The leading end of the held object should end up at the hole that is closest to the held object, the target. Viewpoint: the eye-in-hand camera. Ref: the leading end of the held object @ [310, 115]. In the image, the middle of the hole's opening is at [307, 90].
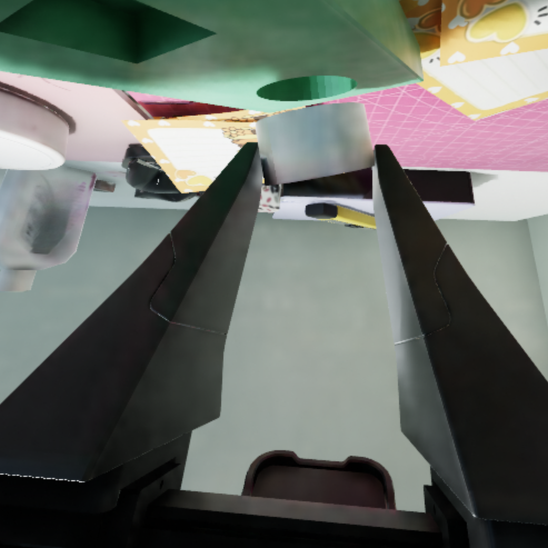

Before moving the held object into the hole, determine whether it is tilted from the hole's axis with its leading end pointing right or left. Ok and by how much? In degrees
4° left
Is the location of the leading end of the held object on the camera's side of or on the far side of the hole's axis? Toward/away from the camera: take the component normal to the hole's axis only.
Camera's side
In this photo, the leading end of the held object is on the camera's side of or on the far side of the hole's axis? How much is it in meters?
0.0109 m to the camera's side
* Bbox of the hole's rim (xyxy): [256, 75, 357, 101]
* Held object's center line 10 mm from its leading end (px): [315, 147]
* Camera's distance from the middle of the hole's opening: 11.9 cm
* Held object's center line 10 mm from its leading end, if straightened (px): [313, 147]
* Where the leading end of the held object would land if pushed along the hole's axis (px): [306, 82]
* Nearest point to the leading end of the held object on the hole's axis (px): [310, 120]
